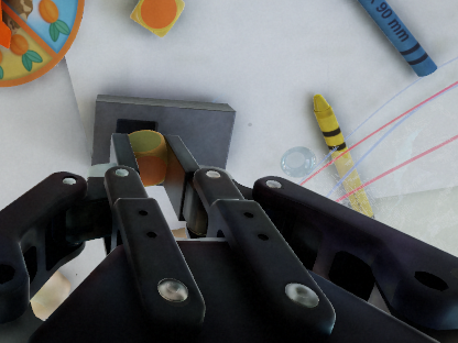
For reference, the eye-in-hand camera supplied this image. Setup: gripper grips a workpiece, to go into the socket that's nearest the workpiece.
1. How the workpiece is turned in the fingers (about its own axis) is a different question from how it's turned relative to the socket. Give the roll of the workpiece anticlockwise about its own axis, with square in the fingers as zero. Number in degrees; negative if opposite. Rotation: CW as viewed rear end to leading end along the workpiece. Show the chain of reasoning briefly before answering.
Across its leading end, its midline runs from (122, 149) to (161, 143)
Square in the fingers, that would run from (122, 145) to (161, 146)
So it's rolled about 13° anticlockwise
Answer: 13
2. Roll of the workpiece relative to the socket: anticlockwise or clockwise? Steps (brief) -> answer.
Across its leading end, its midline runs from (122, 149) to (161, 143)
Matched to the socket, that would run from (122, 145) to (161, 146)
So it's rolled about 13° anticlockwise
Answer: anticlockwise
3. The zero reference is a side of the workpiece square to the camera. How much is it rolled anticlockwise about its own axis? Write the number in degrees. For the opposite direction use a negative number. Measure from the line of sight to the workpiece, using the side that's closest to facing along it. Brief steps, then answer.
Across its leading end, its midline runs from (122, 149) to (161, 143)
Square to the camera, that would run from (122, 150) to (161, 141)
So it's rolled about 6° clockwise
Answer: -6
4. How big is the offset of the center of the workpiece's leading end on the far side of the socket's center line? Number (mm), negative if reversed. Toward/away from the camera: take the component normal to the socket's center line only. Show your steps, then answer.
Leading end at (141, 146), socket at (135, 139)
Gap along the axis ≈ 13.5 mm
Pushed straight in, it lands at (140, 137)
Its miss has a component of 1.7 px nearer to the camera
Scale that way ≈ 1.82 px/mm
Offset = 1.7 / 1.82 = 0.9 mm
Answer: -0.9
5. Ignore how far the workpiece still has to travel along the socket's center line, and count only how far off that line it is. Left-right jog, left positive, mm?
2.6 mm
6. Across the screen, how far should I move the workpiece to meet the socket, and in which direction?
2.6 mm to the left
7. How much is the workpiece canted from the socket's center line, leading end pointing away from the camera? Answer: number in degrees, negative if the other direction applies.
-15
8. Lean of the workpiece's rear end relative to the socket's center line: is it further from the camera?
yes
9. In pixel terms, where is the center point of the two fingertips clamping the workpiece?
(142, 153)
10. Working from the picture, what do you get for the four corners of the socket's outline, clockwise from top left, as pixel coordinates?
(117, 118), (158, 121), (153, 159), (113, 156)
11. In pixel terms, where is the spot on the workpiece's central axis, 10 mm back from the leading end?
(144, 158)
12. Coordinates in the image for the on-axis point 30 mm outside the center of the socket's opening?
(137, 161)
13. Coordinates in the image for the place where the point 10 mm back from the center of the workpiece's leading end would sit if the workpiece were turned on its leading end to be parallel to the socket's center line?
(142, 153)
